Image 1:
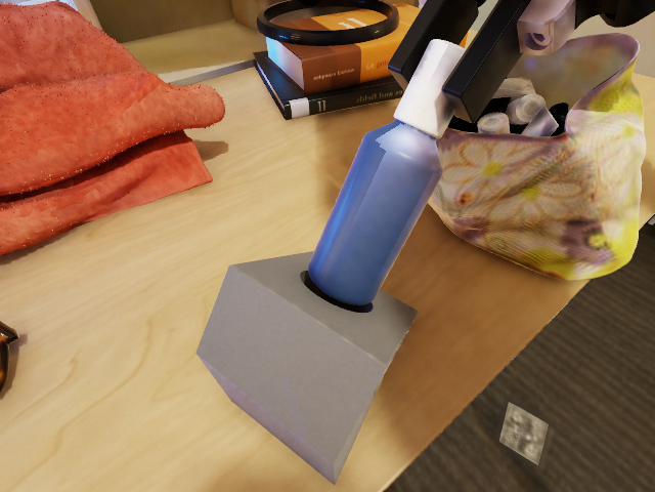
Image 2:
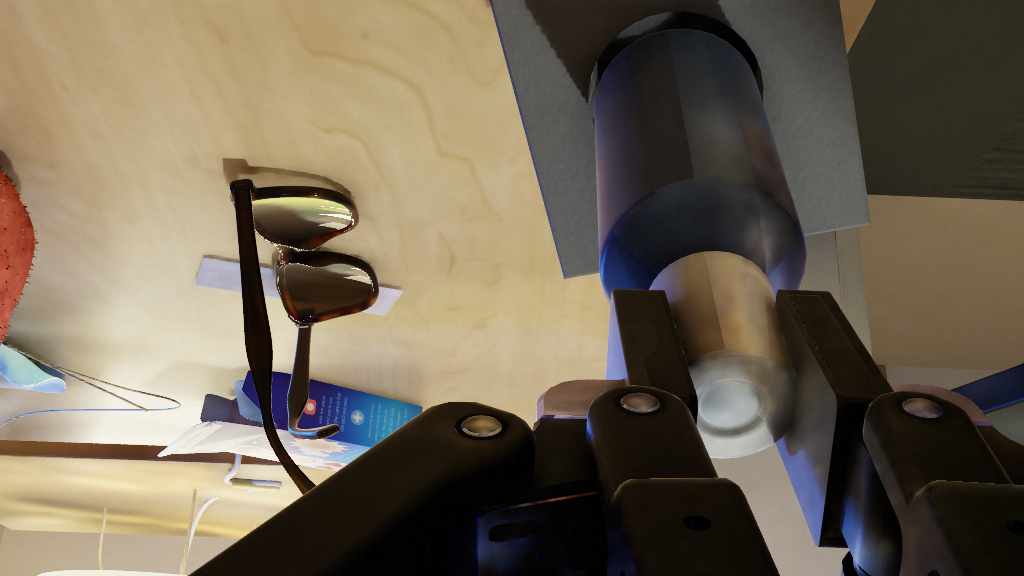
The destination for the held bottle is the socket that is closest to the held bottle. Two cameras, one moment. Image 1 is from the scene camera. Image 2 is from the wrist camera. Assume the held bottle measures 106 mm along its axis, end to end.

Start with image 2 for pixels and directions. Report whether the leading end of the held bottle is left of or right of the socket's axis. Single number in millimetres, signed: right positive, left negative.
-0.1
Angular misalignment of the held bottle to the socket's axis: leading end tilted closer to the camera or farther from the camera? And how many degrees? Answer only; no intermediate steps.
8° closer
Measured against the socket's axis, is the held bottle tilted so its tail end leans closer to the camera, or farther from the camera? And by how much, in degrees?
8° farther
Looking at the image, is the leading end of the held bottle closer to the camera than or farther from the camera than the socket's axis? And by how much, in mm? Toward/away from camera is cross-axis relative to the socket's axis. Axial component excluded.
0.3 mm closer
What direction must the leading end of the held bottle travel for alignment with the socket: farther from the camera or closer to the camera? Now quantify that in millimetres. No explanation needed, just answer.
0.3 mm farther
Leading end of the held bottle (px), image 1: (340, 283)
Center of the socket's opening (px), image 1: (336, 289)
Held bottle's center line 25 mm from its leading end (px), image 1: (362, 240)
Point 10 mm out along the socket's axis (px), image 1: (345, 272)
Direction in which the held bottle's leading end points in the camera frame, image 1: [-0.39, 0.83, 0.40]
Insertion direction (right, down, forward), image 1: [-0.40, 0.89, 0.23]
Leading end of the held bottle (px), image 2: (674, 100)
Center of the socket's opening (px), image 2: (674, 96)
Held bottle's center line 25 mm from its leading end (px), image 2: (685, 152)
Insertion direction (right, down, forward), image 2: [0.14, -0.44, 0.89]
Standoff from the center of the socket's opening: 3.8 mm
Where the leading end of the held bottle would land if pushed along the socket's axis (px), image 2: (674, 95)
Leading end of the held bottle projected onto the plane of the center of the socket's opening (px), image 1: (337, 289)
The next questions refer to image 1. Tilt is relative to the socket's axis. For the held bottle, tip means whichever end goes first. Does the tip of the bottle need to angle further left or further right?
Further right
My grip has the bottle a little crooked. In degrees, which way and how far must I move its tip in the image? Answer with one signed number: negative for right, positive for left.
-2°
